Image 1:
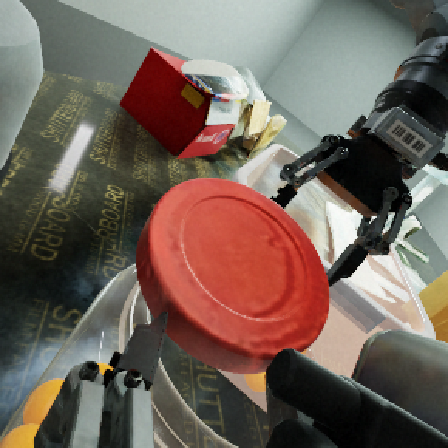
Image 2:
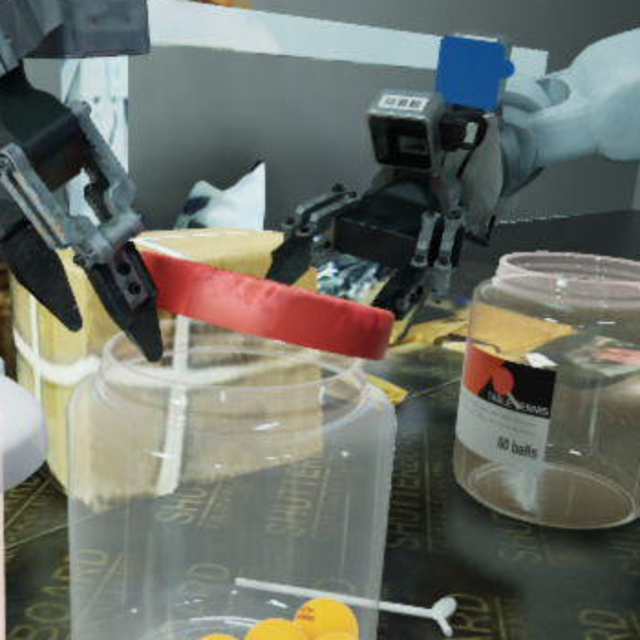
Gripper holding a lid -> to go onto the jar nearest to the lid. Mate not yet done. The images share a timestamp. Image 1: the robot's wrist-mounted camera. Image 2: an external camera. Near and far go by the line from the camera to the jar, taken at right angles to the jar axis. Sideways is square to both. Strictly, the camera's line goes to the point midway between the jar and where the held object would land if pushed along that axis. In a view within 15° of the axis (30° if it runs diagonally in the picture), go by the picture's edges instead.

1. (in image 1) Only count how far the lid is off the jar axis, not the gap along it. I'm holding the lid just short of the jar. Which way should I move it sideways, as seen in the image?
Right.
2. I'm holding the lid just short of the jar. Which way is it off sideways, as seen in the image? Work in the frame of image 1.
Left.
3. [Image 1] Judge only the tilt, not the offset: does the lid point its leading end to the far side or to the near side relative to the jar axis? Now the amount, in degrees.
16° to the far side
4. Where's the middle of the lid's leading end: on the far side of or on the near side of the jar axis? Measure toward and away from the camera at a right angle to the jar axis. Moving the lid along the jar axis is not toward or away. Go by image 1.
Far side
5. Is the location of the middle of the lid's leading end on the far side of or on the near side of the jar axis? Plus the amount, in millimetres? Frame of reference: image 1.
11.0 mm to the far side
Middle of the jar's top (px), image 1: x=241, y=333
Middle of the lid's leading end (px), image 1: x=231, y=268
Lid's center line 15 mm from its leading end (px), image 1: x=242, y=256
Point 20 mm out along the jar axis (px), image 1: x=260, y=314
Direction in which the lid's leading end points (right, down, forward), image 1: [-0.46, 0.67, 0.58]
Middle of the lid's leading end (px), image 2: x=256, y=326
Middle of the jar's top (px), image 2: x=234, y=348
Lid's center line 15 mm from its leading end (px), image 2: x=263, y=296
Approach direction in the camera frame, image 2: [-0.04, 0.95, 0.31]
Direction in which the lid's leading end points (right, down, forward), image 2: [-0.24, 0.96, 0.12]
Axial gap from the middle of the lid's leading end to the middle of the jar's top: 21.1 mm
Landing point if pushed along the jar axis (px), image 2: x=254, y=367
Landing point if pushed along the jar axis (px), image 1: x=213, y=288
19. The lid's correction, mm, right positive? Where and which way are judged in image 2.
-10.9 mm
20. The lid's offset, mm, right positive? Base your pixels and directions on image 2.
10.9 mm
